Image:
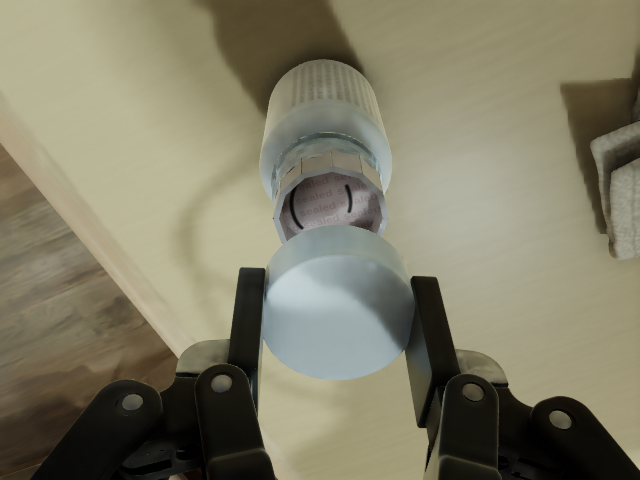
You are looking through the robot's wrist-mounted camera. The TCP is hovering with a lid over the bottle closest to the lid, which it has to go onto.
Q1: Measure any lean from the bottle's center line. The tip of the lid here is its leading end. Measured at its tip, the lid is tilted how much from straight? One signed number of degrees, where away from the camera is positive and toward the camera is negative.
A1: +3°

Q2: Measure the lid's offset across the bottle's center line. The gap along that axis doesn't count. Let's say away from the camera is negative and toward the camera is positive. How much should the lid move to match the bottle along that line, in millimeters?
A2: +9 mm

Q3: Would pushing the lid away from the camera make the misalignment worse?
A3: Yes
